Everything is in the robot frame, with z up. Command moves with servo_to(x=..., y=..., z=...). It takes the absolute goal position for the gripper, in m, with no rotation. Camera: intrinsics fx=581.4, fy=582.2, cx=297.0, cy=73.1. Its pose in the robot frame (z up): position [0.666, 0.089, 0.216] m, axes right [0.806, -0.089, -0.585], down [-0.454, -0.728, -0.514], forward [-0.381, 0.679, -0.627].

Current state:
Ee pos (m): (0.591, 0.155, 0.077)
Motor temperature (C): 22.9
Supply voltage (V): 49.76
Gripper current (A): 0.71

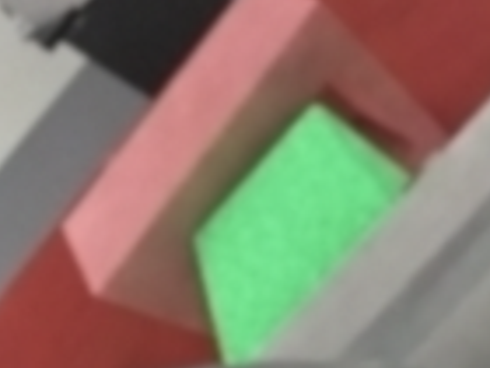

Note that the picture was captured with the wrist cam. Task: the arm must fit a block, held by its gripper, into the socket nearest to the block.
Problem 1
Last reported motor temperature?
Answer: 22.9 C
